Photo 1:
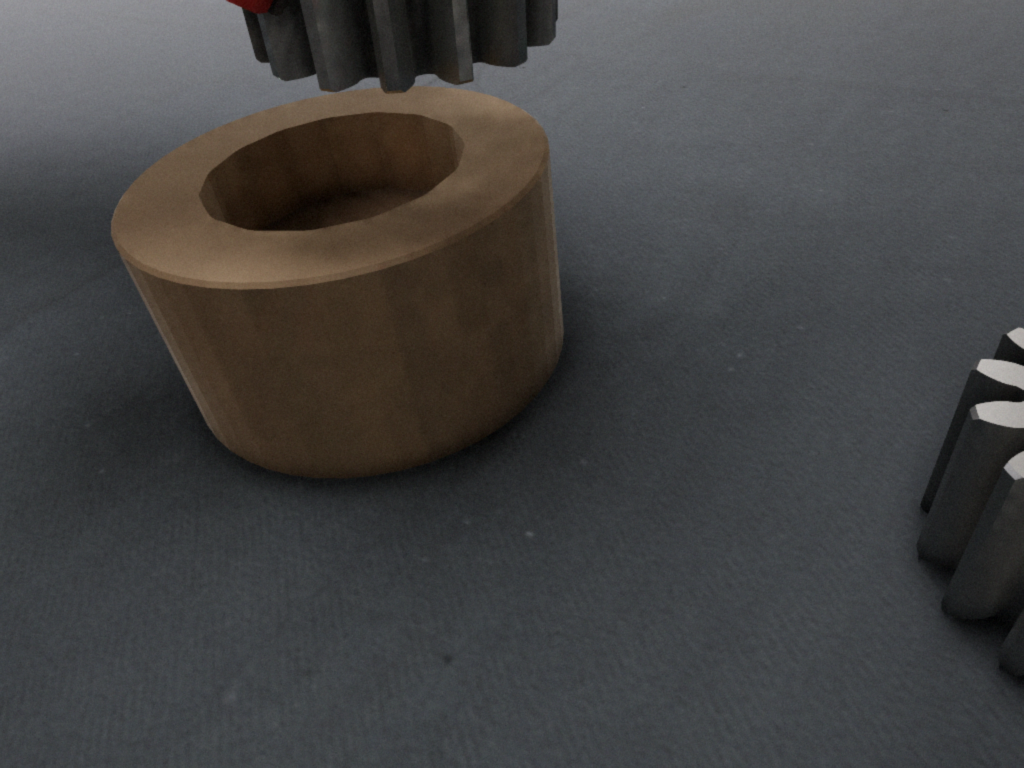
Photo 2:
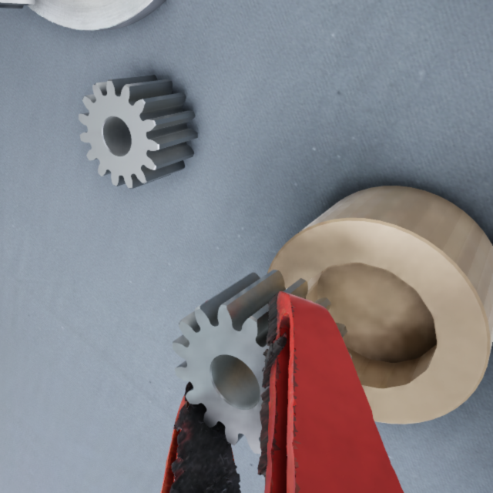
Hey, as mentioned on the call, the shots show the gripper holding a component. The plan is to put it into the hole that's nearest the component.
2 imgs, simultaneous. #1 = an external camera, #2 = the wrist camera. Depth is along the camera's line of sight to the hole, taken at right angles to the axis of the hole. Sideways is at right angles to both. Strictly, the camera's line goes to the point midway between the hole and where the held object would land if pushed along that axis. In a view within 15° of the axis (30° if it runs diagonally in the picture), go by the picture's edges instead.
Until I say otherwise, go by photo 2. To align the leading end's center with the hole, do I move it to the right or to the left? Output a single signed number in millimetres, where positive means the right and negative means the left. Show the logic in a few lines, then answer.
Leading end at (284, 336), hole at (362, 327)
Gap along the axis ≈ 19.7 mm
Pushed straight in, it lands at (311, 306)
Its miss has a component of 53.6 px to the left
Scale that way ≈ 3.24 px/mm
Offset = 53.6 / 3.24 = 16.5 mm
Final answer: 16.5
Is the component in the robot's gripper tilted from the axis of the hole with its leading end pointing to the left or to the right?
right
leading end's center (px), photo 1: (408, 35)
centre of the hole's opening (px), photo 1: (333, 164)
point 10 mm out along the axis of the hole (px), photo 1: (316, 103)
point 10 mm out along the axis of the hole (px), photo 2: (352, 344)
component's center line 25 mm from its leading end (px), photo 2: (235, 381)
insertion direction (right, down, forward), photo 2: [0.51, -0.35, 0.79]
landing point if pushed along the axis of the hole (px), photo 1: (433, 166)
